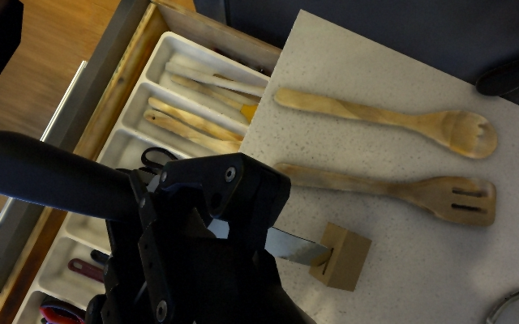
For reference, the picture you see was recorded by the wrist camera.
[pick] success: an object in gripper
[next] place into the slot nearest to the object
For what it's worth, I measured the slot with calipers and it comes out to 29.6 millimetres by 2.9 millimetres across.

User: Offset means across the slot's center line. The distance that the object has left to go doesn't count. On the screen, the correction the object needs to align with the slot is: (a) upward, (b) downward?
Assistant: (b) downward

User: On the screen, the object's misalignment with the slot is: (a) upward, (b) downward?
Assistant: (a) upward

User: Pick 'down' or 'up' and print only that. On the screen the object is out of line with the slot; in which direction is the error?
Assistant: up

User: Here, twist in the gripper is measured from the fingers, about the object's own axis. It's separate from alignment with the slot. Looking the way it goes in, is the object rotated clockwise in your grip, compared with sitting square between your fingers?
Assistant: Yes

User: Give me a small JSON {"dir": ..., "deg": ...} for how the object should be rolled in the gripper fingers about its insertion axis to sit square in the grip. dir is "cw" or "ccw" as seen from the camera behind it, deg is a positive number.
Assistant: {"dir": "ccw", "deg": 9}

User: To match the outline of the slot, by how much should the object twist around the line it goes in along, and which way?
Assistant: Anticlockwise, 21°.

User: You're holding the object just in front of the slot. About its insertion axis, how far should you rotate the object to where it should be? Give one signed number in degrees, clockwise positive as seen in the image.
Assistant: -21°
